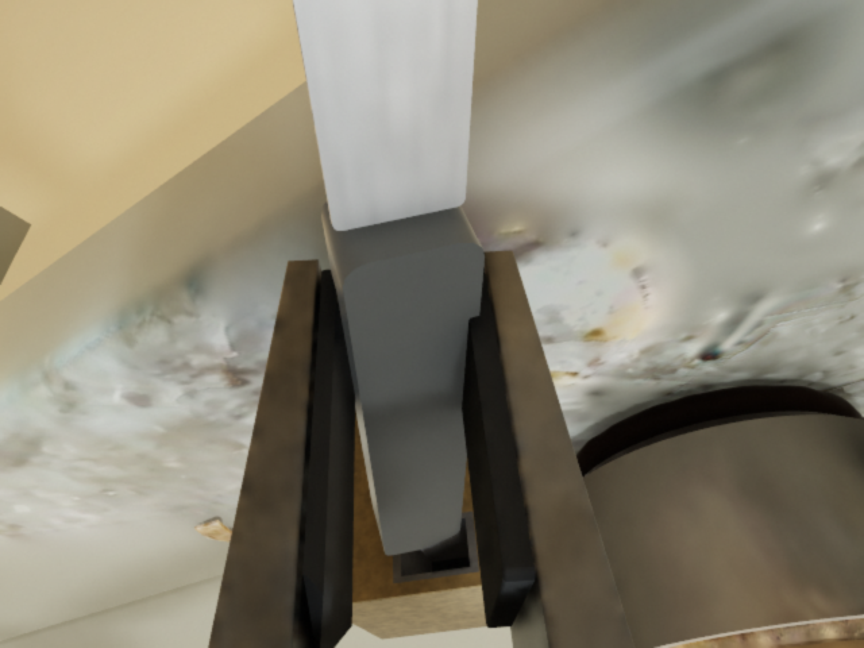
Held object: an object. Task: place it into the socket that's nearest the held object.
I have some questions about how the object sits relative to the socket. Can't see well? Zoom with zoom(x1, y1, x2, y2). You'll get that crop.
zoom(250, 338, 560, 648)
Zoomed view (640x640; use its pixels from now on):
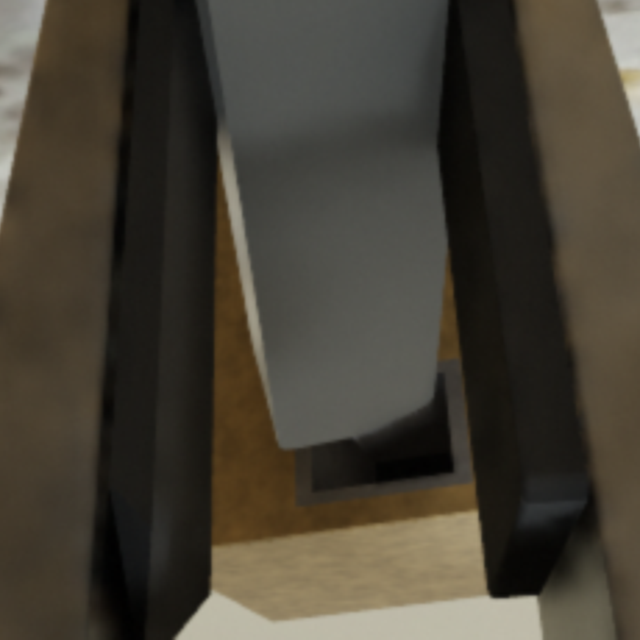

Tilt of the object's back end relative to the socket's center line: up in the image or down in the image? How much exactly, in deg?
Up, 1°

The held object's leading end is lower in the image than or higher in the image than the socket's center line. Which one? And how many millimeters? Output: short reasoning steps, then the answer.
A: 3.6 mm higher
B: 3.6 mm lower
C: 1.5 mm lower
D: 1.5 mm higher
Leading end at (342, 385), socket at (379, 431)
Gap along the axis ≈ 23.3 mm
Pushed straight in, it lands at (391, 441)
Its miss has a component of 11.6 px down in the image
Scale that way ≈ 7.78 px/mm
Offset = 11.6 / 7.78 = 1.5 mm
Answer: C

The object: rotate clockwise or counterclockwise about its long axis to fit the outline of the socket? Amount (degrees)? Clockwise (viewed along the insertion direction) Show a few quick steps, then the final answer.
Across its leading end, its midline runs from (301, 398) to (383, 372)
Matched to the socket, that would run from (300, 388) to (385, 382)
So it's rolled about 14° counterclockwise
Answer: Clockwise, 14°
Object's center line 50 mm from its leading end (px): (331, 179)
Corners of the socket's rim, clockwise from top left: (309, 392), (444, 371), (454, 472), (312, 492)
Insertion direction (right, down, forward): [0.26, 0.58, 0.77]
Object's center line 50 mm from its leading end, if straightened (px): (180, 197)
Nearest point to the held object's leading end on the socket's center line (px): (329, 373)
